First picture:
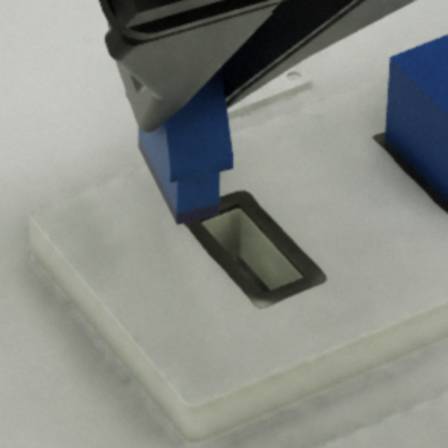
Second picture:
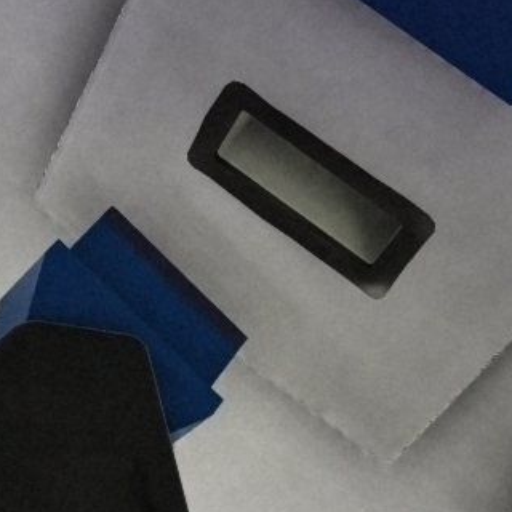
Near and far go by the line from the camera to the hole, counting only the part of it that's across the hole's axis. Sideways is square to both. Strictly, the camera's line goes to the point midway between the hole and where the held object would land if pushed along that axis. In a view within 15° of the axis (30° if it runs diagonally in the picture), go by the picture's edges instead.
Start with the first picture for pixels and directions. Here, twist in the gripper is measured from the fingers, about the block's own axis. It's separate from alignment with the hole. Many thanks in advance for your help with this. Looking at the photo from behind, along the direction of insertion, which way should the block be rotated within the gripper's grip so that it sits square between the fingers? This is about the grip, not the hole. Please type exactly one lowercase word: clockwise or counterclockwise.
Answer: counterclockwise

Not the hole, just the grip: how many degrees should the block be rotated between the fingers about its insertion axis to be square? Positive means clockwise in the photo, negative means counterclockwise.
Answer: -6°

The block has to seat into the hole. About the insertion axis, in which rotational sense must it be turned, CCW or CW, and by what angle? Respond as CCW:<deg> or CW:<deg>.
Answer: CCW:12

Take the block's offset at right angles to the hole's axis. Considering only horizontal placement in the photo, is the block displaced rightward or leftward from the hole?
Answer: It's displaced leftward.

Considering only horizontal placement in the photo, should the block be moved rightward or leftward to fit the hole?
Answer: It should be moved rightward.

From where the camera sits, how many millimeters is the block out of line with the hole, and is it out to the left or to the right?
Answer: 10.8 mm, to the left
